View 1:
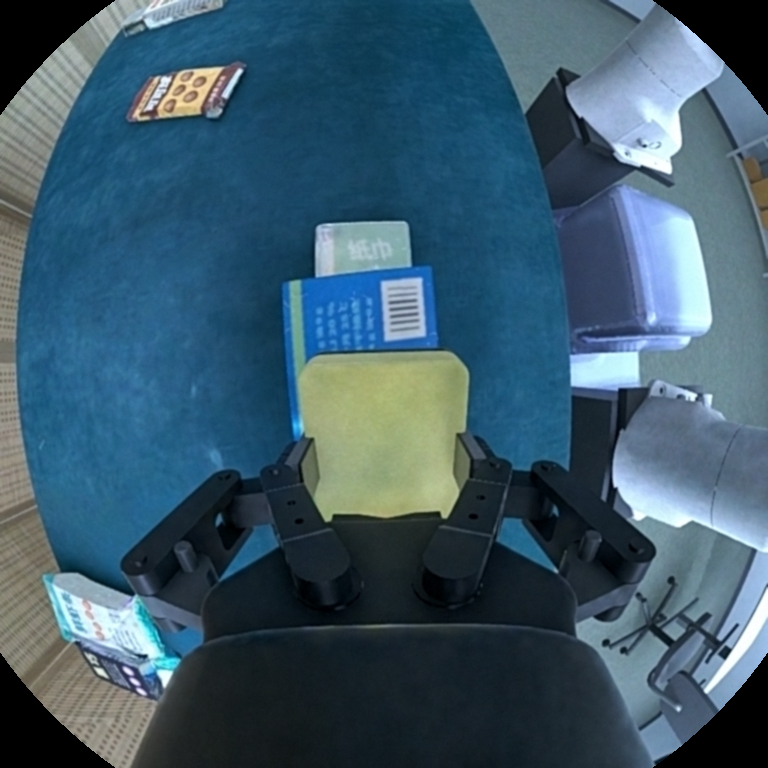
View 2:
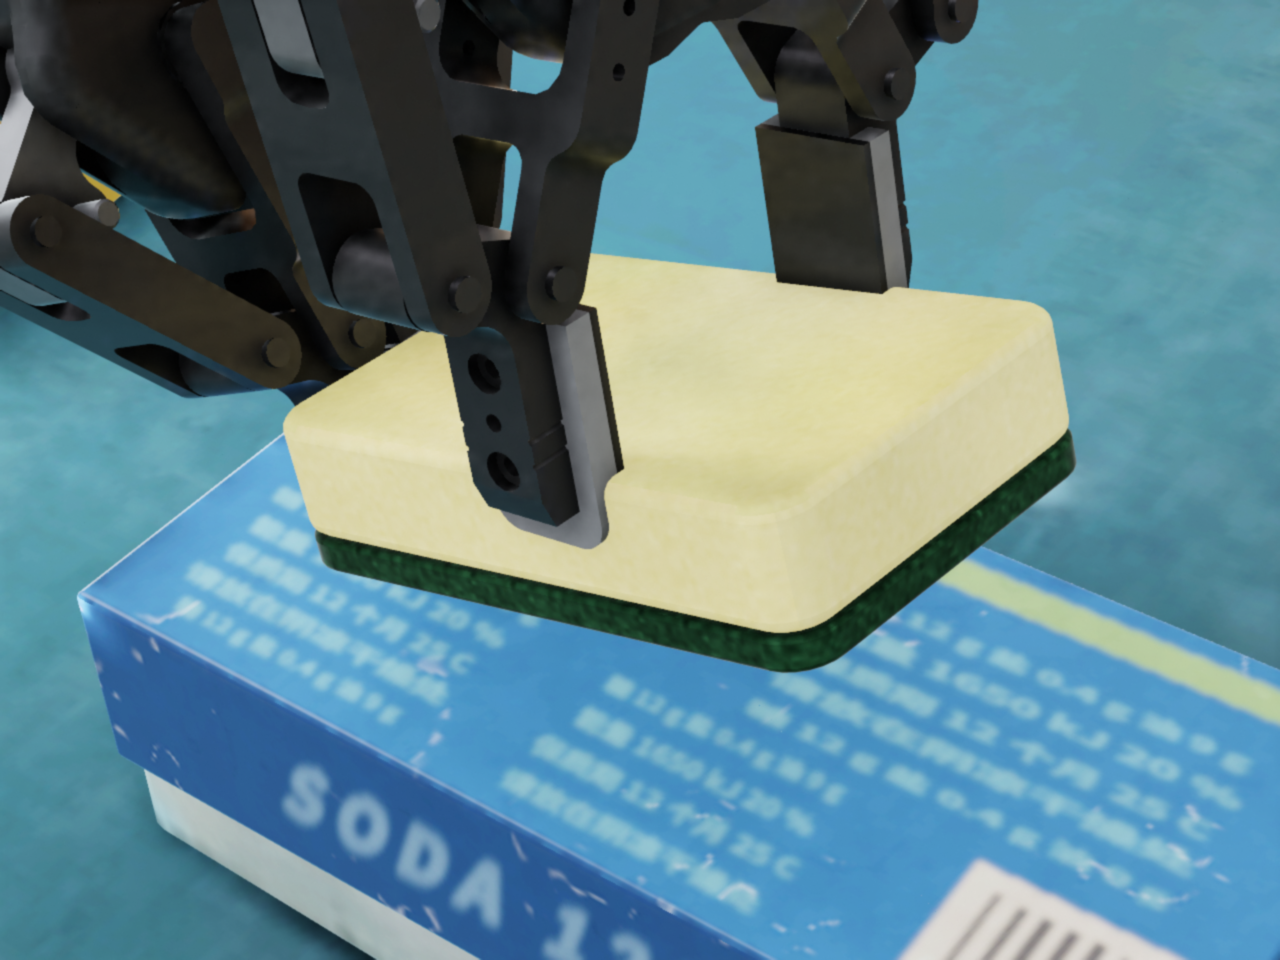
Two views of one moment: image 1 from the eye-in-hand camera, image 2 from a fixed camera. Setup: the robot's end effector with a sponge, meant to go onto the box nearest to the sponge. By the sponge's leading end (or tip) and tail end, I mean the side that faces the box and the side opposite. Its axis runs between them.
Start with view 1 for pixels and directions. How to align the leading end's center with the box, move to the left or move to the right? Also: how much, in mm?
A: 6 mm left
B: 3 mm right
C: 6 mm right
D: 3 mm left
A
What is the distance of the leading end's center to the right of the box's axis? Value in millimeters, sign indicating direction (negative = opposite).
6
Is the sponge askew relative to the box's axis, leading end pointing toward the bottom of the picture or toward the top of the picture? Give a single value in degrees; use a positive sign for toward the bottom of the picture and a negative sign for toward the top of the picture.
-16
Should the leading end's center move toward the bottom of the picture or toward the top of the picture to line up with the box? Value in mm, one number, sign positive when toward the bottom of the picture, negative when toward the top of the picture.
1
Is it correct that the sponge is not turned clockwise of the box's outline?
No
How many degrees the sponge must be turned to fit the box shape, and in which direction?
2° counterclockwise
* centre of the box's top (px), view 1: (370, 435)
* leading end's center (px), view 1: (385, 448)
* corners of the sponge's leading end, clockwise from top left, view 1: (308, 351), (456, 346), (445, 519), (330, 523)
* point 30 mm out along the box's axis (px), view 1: (372, 446)
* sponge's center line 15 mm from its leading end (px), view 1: (386, 463)
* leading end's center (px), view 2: (688, 513)
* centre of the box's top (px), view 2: (724, 663)
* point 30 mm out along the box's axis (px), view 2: (714, 530)
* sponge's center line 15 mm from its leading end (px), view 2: (668, 430)
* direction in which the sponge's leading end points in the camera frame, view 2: [0.22, 0.89, 0.41]
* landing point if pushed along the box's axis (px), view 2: (702, 685)
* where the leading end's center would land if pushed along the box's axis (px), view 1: (379, 434)
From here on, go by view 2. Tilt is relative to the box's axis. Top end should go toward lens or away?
toward
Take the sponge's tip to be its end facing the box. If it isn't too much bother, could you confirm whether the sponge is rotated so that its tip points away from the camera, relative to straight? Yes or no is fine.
No
